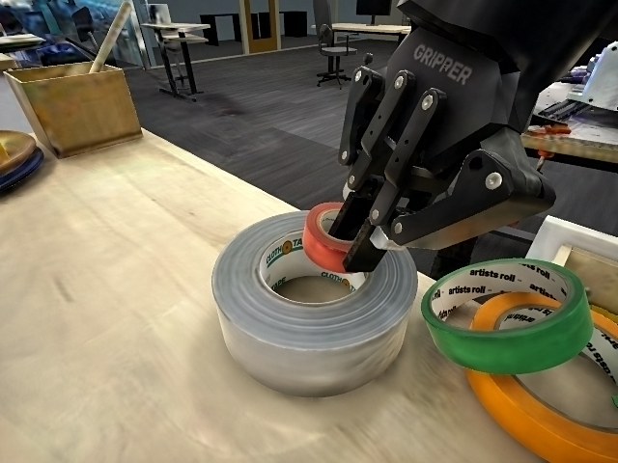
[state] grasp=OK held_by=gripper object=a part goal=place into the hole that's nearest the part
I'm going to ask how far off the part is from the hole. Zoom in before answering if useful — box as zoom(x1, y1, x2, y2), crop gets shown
zoom(200, 150, 440, 390)
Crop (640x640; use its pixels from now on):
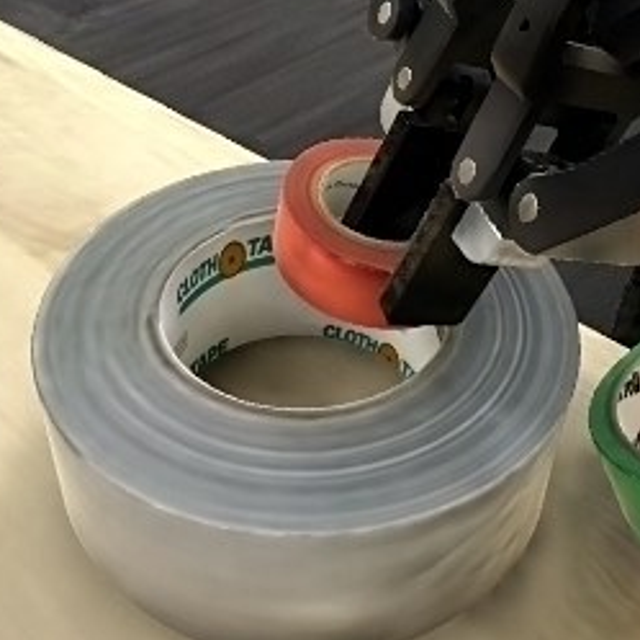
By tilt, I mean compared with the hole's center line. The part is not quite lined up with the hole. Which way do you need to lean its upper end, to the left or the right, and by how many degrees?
To the left, 8°
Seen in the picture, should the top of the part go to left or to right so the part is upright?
left
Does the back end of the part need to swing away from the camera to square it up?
Yes
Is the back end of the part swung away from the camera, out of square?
No
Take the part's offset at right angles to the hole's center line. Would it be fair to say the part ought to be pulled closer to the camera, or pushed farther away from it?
pulled
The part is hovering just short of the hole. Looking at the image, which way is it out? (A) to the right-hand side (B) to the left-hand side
A
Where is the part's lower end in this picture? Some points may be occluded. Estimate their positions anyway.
(372, 254)
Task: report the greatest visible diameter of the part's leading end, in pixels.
205
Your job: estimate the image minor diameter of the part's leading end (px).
135
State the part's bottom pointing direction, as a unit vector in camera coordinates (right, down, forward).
[-0.13, 0.76, 0.64]
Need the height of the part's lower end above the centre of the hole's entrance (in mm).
9.1
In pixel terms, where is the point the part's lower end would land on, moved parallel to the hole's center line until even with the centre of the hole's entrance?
(370, 280)
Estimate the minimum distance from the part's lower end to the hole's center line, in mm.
19.4
